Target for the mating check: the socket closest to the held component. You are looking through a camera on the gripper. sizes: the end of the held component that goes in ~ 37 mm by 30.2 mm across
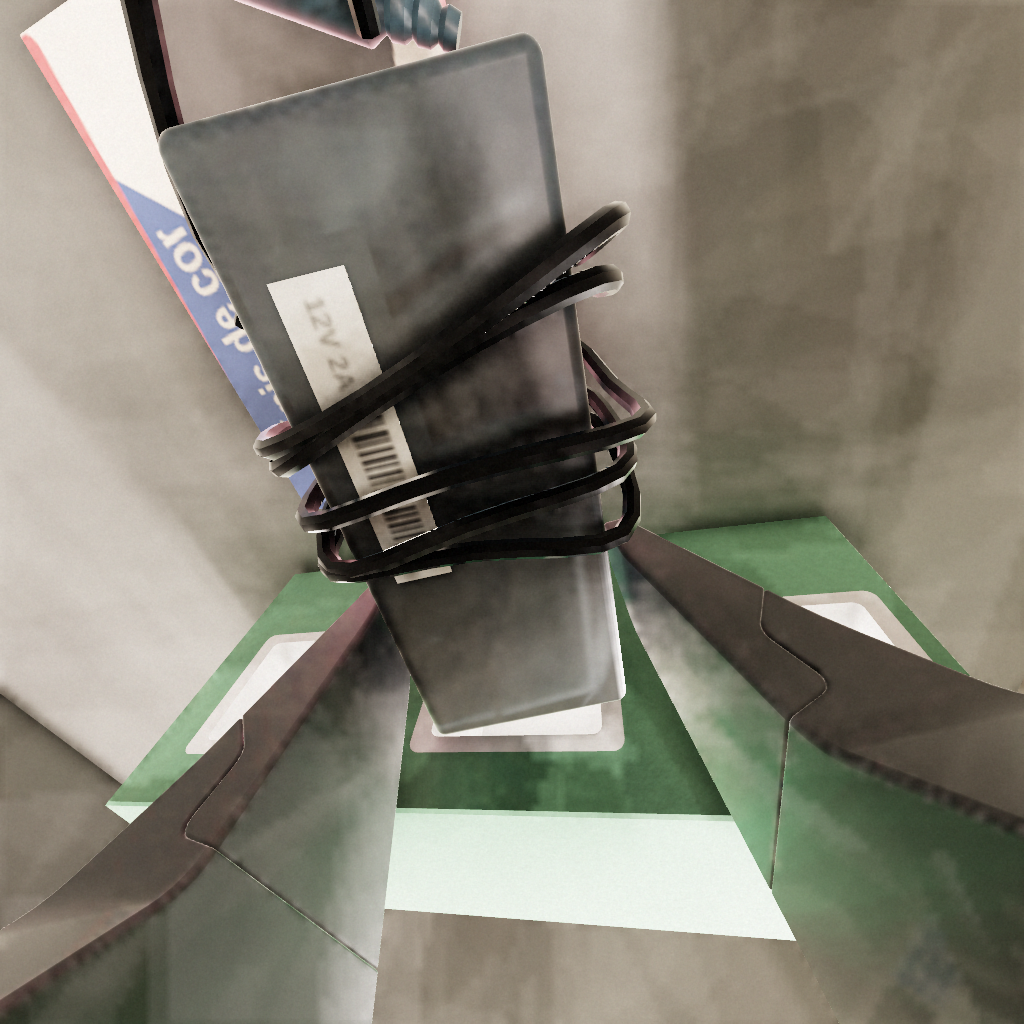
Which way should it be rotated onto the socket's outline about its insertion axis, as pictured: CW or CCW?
CW
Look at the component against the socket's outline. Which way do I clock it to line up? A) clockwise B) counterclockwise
A
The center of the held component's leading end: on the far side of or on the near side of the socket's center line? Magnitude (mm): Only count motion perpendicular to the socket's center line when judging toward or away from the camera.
near side, 6 mm
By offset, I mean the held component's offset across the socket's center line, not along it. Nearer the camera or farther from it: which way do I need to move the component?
Farther from it.
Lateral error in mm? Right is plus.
2 mm
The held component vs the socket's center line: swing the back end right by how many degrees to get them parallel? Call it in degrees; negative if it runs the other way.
-1
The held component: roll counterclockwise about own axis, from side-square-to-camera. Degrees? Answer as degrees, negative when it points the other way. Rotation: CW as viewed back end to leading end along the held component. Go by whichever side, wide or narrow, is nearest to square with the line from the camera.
-7
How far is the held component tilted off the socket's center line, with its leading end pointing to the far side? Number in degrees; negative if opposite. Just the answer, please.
-1
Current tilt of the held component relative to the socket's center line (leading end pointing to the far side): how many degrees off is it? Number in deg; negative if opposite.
-1
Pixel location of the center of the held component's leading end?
(525, 660)
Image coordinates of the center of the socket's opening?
(519, 673)
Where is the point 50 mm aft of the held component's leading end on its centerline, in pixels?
(465, 450)
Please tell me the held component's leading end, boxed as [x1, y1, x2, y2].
[438, 598, 629, 740]
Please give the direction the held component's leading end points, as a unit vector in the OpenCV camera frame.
[0.21, 0.85, 0.48]
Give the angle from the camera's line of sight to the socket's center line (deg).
40°
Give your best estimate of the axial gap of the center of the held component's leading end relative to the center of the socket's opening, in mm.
10 mm
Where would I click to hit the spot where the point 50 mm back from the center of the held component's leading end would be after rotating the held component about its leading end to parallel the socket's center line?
(462, 453)
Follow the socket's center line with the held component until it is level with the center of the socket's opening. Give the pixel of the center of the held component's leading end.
(534, 690)
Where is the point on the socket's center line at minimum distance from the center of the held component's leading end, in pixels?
(510, 644)
